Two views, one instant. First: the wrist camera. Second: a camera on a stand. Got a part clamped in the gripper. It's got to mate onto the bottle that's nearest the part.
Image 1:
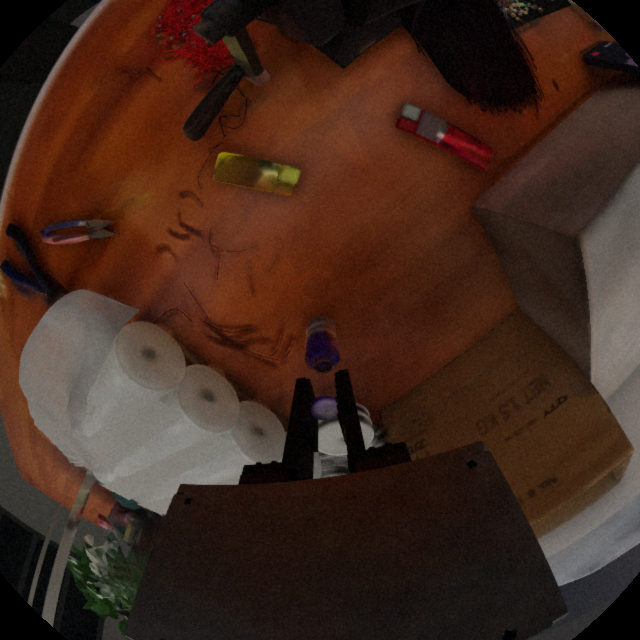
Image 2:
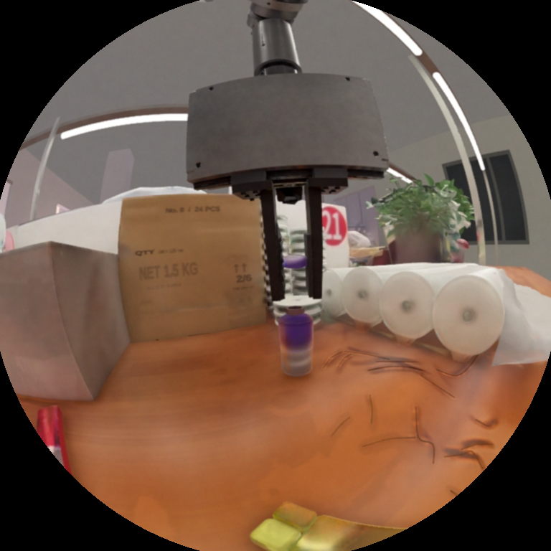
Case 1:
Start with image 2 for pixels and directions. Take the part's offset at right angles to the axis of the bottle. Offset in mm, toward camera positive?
-6 mm

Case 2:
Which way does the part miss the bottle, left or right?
right

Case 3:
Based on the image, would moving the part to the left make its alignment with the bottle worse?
No

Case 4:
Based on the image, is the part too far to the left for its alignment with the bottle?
No

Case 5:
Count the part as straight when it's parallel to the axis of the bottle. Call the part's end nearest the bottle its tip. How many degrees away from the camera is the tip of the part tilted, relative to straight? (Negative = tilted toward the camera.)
13°

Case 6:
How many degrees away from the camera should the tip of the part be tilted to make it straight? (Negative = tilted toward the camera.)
-13°

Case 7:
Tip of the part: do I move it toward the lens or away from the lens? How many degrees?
Toward the lens, 13°
